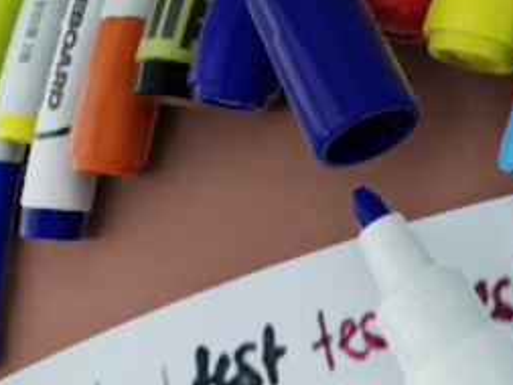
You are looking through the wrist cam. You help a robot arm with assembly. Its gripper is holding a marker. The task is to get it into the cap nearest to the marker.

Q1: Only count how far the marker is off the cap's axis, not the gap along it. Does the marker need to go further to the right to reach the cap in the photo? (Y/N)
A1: Y
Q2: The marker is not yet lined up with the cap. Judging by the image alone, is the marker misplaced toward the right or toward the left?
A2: Toward the left
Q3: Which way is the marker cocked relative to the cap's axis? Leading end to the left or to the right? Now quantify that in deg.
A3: Left, 4°
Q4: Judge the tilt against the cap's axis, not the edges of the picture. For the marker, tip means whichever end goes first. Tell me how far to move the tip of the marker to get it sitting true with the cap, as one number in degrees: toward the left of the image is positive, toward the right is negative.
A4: -4°
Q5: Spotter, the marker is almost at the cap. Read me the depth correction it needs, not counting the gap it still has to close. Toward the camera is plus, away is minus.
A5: -8.5 mm
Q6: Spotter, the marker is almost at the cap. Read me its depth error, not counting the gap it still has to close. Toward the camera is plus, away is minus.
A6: +8.5 mm
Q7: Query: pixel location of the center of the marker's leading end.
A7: [356, 185]
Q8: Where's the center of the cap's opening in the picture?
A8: [369, 137]
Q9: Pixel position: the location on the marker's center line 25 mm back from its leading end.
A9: [447, 343]
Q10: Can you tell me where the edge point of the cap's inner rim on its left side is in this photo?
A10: [326, 159]
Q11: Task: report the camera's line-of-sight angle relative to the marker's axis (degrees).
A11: 68°
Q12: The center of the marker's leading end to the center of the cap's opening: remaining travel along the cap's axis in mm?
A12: 9.3 mm
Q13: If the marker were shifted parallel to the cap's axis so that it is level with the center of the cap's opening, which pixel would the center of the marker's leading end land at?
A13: [330, 130]
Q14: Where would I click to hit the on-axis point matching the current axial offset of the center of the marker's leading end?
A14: [395, 190]
